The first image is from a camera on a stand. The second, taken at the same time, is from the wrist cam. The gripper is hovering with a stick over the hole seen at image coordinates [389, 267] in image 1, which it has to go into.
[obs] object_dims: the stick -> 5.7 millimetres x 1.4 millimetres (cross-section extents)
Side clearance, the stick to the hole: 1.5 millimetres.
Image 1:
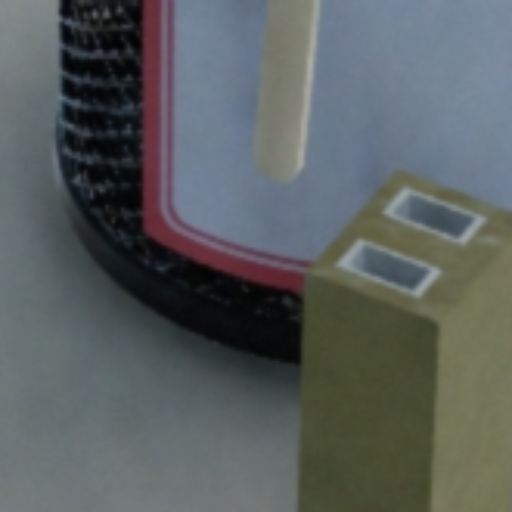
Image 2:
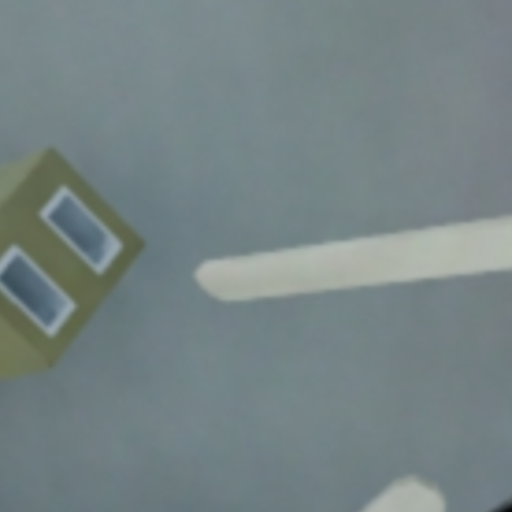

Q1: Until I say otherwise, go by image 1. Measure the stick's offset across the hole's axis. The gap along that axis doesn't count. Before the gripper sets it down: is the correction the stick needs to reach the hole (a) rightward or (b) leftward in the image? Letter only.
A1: a
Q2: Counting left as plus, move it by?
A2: -13 mm
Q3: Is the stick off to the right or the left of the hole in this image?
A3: The left
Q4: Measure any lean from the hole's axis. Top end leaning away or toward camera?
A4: away
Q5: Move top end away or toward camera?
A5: toward
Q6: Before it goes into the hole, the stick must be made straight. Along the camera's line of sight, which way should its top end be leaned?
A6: Toward the camera
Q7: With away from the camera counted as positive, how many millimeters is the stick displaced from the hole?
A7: 5 mm
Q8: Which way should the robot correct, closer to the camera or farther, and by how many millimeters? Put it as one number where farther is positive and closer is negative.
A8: -5 mm
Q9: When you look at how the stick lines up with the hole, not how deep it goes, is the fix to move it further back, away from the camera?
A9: No
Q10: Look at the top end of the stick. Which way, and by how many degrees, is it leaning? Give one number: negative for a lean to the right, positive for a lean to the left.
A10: -4°
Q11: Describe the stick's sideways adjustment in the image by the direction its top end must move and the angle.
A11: Left, 4°
